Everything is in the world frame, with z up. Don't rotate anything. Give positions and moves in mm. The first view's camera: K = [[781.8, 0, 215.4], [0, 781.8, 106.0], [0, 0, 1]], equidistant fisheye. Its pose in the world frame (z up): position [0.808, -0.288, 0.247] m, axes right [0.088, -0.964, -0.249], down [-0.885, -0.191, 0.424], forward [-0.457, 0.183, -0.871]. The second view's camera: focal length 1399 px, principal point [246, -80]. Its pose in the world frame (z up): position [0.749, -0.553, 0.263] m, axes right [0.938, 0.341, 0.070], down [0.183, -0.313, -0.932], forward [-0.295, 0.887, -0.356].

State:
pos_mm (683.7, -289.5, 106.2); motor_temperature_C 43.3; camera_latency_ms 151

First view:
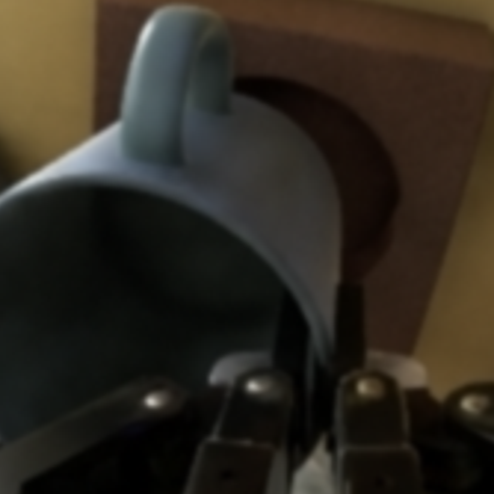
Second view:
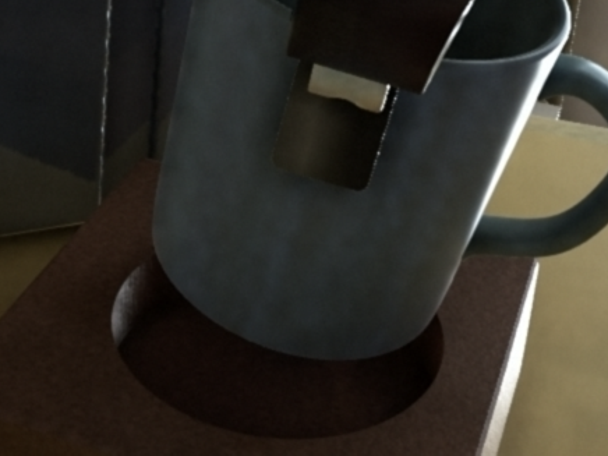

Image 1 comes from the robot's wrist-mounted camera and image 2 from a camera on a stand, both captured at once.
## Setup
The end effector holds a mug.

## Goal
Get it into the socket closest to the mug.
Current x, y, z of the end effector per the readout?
(683.7, -289.5, 106.2)

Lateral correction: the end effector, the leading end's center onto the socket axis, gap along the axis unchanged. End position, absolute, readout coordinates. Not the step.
(684.5, -303.7, 106.2)

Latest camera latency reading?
151 ms

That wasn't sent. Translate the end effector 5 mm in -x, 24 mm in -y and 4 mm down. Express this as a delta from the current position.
(-5.0, -24.0, -4.0)
